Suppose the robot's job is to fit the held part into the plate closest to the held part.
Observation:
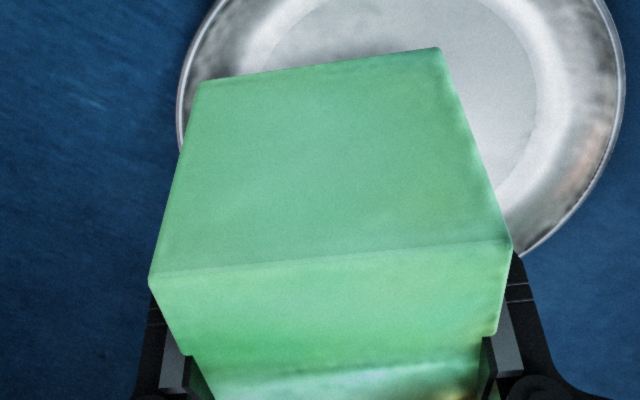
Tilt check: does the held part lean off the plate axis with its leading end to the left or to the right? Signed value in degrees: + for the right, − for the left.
1

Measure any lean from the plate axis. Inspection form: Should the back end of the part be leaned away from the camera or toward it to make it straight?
The back end should be leaned 6° toward the camera.

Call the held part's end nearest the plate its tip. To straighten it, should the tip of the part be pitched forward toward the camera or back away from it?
The tip should be pitched back away from the camera.

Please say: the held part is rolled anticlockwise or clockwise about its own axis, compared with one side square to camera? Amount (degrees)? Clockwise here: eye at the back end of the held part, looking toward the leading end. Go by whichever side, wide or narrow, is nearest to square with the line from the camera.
5 degrees anticlockwise

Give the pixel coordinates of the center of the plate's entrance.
[395, 146]

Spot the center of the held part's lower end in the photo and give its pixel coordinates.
[328, 160]

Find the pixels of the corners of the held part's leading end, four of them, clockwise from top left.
[194, 69], [441, 45], [433, 232], [245, 244]

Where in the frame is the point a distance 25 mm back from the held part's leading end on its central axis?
[328, 217]

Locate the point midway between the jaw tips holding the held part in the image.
[333, 255]

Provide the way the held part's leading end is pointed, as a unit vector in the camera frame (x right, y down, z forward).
[0.01, -0.68, 0.73]

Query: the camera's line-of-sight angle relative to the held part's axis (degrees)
39

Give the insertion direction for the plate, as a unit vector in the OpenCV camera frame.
[0.01, -0.60, 0.80]

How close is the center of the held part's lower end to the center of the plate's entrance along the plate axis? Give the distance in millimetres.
6.3 mm

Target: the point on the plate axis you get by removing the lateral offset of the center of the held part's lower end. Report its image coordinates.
[397, 157]

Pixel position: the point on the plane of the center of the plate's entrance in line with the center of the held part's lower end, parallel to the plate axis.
[328, 149]

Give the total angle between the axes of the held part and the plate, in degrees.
6
